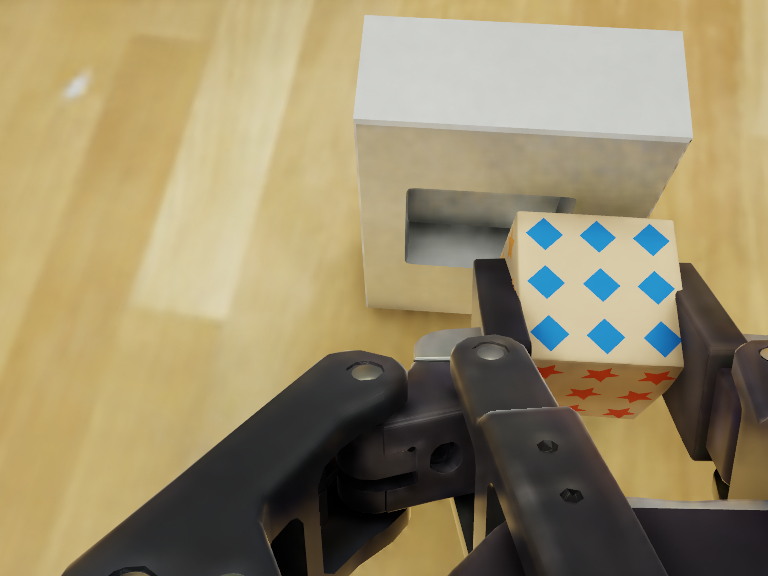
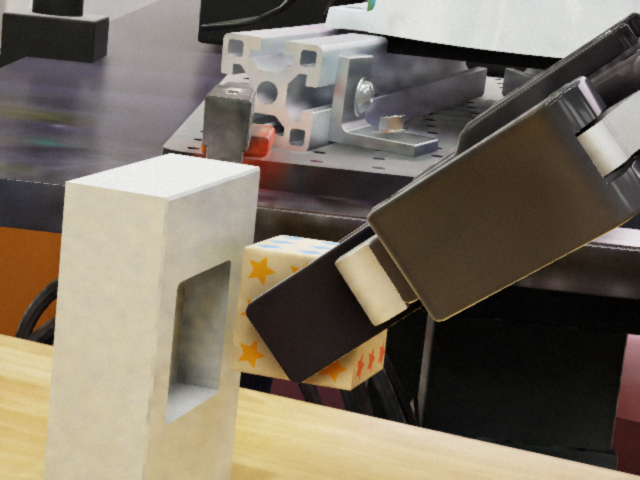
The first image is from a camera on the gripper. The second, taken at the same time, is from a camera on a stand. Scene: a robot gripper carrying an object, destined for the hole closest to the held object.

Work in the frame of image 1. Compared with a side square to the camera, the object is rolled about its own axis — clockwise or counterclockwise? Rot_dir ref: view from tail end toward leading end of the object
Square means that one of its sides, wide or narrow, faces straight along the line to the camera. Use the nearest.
clockwise
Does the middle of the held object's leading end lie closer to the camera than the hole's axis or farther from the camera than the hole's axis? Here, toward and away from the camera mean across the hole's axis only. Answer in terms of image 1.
closer
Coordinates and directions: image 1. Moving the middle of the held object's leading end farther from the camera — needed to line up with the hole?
yes
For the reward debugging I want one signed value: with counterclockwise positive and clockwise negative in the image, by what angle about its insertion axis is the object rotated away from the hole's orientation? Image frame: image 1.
-3°
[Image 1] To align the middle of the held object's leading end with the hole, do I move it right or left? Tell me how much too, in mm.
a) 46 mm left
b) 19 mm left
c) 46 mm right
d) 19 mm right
b
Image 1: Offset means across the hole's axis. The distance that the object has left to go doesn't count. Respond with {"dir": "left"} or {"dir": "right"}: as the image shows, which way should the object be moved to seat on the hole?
{"dir": "left"}
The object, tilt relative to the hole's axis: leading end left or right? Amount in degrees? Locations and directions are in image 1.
1 deg left
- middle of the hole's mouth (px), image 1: (483, 233)
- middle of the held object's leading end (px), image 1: (576, 249)
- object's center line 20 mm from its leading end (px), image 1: (579, 340)
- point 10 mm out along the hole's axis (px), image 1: (482, 275)
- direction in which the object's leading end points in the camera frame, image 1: [0.07, -0.90, 0.44]
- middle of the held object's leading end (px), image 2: (254, 300)
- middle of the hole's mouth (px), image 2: (199, 340)
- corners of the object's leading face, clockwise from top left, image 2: (239, 245), (279, 233), (267, 350), (226, 371)
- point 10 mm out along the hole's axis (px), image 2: (239, 347)
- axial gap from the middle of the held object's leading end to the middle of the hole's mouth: 6 mm
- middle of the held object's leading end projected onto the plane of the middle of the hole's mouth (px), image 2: (229, 296)
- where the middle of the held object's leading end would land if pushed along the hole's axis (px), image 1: (575, 222)
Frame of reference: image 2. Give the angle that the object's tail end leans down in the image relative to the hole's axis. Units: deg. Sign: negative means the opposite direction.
-1
